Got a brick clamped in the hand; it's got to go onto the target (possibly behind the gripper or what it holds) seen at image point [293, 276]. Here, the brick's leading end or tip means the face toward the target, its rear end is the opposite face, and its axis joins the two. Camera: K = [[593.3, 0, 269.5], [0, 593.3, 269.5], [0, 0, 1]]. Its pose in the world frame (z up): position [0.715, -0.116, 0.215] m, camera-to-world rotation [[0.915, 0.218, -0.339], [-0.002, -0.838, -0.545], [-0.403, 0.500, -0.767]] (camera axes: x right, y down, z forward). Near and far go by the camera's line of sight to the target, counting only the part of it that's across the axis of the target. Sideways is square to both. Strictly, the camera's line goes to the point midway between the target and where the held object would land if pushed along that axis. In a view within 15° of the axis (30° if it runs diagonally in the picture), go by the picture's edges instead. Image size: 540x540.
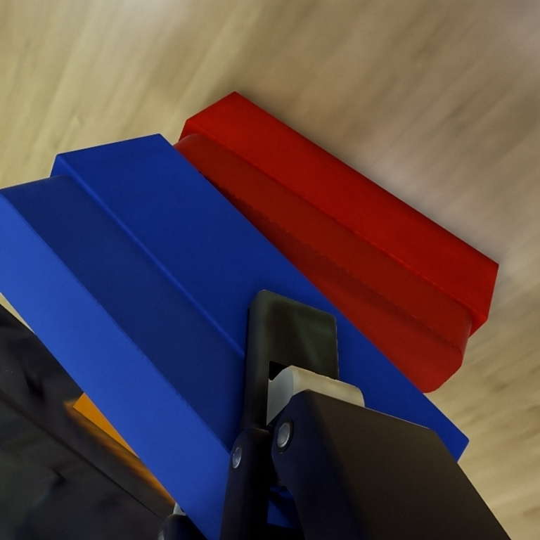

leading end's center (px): (276, 306)
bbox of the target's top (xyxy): [135, 142, 475, 403]
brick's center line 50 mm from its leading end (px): (158, 383)
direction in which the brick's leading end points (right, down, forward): [0.57, -0.32, 0.76]
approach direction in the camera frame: [0.40, -0.50, 0.77]
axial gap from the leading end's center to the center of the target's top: 23.8 mm
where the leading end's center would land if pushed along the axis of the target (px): (305, 267)
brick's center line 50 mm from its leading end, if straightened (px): (193, 422)
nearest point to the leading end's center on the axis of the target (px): (264, 315)
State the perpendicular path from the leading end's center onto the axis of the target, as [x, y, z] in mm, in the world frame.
[-4.0, -4.5, 0.0]
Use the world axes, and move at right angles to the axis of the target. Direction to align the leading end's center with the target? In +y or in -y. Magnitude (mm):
-y, 4.5 mm
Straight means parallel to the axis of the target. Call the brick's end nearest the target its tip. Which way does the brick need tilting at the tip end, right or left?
Left
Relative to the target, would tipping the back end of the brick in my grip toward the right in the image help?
Yes
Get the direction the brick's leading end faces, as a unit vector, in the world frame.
[0.19, -0.15, -0.97]
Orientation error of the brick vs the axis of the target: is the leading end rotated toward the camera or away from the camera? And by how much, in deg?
away, 2°
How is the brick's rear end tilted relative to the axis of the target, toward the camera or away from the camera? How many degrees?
toward, 2°
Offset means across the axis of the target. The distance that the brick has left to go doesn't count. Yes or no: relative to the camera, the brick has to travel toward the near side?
No
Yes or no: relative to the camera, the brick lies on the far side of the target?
No
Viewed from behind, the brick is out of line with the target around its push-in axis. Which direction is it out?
Clockwise
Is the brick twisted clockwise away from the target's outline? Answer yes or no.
Yes
